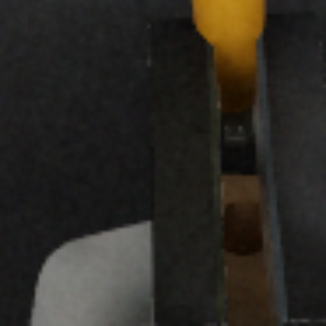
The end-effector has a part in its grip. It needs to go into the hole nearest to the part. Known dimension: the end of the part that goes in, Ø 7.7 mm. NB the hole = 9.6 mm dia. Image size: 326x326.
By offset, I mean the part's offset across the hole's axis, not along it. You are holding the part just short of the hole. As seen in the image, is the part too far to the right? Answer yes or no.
No
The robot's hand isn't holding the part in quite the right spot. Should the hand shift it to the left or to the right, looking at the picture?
It should shift it to the right.
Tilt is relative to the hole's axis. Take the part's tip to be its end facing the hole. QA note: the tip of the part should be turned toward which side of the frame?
Left
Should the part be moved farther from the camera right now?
Yes
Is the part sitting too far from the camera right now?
No
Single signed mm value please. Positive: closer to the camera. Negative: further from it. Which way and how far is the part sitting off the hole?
2.0
